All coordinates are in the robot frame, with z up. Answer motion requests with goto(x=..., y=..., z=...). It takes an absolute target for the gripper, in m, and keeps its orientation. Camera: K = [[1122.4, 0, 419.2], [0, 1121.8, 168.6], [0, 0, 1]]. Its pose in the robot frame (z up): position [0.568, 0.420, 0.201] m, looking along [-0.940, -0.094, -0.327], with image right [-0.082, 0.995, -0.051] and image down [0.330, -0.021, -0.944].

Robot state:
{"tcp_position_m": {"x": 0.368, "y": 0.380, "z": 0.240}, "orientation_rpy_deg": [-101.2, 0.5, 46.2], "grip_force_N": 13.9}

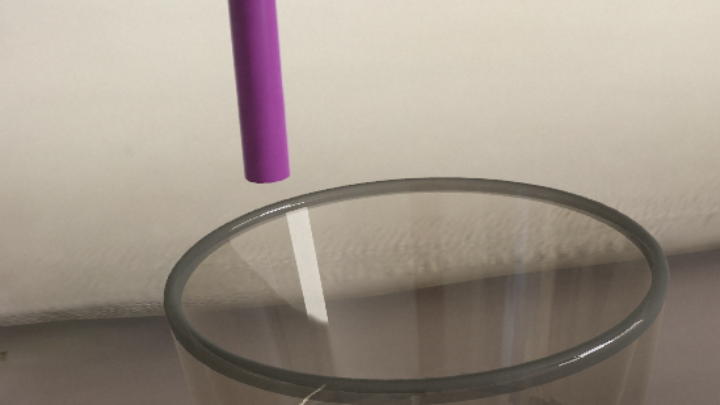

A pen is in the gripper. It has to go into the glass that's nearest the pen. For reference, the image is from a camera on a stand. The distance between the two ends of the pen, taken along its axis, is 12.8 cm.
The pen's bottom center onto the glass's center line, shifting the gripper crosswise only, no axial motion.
goto(x=0.379, y=0.408, z=0.240)
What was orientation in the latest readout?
[-101.2, 0.5, 46.2]
